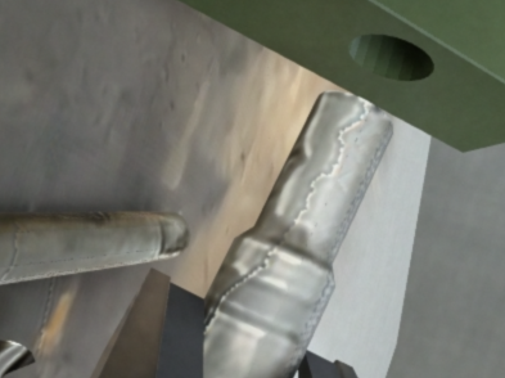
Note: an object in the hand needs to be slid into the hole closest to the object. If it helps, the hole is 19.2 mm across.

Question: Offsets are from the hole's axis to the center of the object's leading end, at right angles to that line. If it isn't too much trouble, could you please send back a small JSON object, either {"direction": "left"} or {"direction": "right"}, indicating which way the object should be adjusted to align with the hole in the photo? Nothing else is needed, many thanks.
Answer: {"direction": "right"}
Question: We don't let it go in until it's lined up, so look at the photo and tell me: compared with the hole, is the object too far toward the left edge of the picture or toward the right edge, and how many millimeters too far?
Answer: Toward the left edge, 4 mm
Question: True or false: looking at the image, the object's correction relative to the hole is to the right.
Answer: True
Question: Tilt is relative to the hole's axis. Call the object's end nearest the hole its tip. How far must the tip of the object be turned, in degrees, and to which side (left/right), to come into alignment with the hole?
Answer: 8 degrees, left
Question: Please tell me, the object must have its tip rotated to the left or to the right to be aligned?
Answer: To the left.
